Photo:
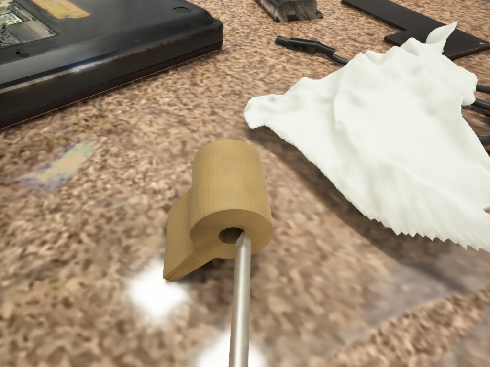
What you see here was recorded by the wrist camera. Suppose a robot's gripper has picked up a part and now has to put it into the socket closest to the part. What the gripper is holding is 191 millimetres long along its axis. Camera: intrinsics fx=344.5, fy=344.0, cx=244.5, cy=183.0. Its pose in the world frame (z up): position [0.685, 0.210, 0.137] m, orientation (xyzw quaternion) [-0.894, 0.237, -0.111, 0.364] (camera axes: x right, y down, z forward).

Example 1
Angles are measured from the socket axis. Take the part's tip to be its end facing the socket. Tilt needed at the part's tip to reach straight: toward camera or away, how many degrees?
Toward, 8.8°
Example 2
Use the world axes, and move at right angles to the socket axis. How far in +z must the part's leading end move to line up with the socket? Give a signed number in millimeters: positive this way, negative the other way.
-4
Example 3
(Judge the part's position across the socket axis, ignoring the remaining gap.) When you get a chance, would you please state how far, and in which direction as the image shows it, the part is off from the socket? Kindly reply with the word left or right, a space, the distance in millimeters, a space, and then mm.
right 4 mm
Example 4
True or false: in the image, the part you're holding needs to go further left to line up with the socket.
True
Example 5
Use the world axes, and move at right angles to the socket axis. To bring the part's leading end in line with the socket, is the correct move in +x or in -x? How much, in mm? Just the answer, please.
-x, 4 mm
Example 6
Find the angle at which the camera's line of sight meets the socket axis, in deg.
54.0°
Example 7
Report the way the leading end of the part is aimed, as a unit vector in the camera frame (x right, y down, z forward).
[0.02, -0.60, 0.80]
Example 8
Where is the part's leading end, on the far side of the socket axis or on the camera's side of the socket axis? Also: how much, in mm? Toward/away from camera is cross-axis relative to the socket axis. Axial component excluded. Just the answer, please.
camera's side, 4 mm
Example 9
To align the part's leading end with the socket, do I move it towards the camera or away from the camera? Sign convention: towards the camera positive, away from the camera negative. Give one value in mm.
-4
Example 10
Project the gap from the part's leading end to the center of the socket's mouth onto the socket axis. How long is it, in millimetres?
1 mm
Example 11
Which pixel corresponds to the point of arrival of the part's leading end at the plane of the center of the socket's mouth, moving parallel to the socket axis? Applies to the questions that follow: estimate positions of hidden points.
(243, 229)
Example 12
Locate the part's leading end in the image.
(244, 232)
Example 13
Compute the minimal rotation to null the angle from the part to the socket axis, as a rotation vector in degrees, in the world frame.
[8, -4, 6]
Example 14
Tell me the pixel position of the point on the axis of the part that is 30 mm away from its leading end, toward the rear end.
(241, 305)
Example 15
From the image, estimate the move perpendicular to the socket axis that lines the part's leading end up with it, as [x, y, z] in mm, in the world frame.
[-3.7, 1.8, -3.8]
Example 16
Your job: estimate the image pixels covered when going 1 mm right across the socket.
2.7
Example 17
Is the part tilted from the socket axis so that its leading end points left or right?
right
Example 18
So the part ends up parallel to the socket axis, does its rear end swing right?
yes
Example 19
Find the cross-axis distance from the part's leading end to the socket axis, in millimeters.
6 mm
